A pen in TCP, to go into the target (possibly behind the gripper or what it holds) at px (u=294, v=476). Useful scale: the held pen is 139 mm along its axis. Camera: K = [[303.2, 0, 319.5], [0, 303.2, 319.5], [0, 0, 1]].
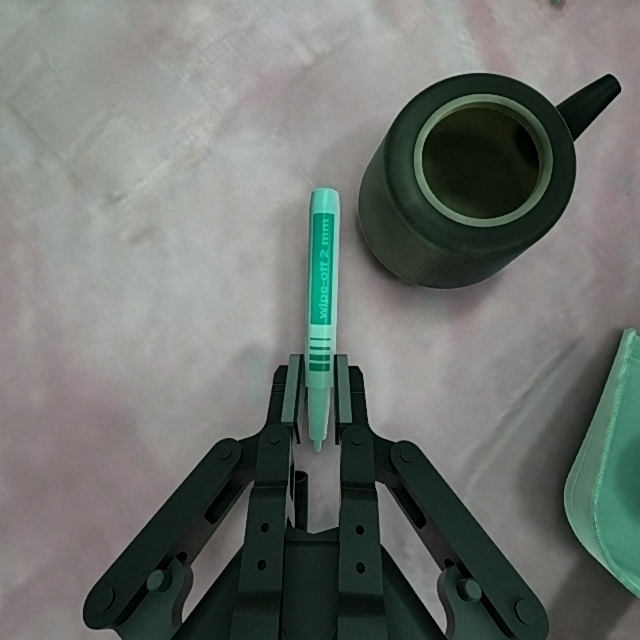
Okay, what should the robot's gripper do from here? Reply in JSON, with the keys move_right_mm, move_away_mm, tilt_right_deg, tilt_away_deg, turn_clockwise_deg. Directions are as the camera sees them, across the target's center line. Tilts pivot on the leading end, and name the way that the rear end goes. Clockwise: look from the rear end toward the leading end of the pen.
{"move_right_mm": -13.2, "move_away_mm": 9.1, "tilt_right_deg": -3, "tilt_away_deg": 6, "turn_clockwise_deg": 0}
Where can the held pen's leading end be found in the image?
(317, 451)
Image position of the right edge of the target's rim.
(304, 475)
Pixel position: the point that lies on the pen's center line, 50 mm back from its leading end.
(320, 360)
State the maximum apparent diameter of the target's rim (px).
21 px
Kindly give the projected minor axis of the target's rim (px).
10 px
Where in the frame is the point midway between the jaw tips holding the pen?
(319, 376)
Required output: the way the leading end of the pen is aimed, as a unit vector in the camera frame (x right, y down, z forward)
[-0.03, 1.00, 0.05]
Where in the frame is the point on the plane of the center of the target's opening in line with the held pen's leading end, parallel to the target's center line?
(318, 482)
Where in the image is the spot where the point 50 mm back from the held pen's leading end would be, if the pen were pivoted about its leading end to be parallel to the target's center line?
(315, 359)
